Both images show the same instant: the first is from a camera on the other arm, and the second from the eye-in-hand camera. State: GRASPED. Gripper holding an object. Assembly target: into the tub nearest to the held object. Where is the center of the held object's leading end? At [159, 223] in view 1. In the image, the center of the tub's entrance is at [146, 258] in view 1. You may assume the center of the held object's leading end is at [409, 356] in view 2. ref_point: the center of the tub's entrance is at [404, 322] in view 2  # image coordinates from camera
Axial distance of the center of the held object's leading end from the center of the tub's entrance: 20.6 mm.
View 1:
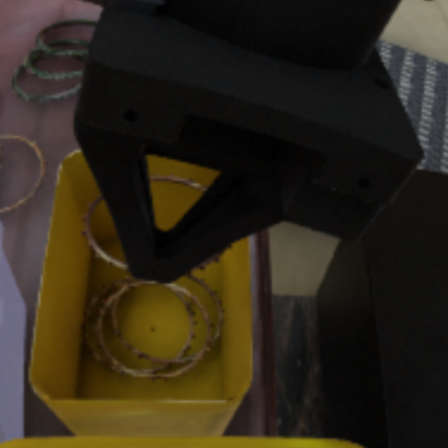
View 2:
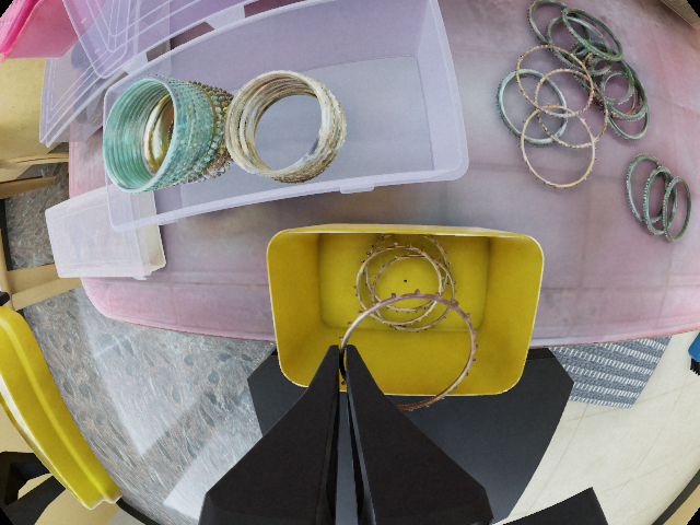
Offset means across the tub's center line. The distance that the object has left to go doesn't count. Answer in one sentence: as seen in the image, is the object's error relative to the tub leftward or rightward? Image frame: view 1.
Its error is rightward.
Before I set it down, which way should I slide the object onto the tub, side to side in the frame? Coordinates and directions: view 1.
Left
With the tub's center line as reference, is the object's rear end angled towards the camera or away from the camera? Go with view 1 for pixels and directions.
away
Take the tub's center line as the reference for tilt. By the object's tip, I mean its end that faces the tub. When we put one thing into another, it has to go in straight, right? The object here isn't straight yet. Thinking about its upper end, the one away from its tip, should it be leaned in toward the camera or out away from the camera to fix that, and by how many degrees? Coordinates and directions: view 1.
In toward the camera, 10 degrees.
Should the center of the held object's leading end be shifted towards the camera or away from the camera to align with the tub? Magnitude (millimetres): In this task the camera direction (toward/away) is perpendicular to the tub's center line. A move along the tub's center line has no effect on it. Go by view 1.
1.8 mm towards
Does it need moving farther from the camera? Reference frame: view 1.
No.
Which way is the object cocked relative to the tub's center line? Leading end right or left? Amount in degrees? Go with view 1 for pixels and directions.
3° left
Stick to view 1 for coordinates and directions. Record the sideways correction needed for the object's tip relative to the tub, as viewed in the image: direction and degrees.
Right, 3°
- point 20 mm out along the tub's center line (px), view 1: [143, 229]
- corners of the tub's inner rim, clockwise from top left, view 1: [64, 151], [242, 152], [249, 405], [30, 400]
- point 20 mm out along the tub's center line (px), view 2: [404, 343]
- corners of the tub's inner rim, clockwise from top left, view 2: [267, 232], [543, 237], [514, 391], [283, 381]
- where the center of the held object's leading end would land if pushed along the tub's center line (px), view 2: [408, 333]
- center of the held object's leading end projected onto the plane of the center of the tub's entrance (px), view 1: [160, 253]
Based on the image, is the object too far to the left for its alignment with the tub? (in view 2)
No
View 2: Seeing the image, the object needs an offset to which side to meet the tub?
The left
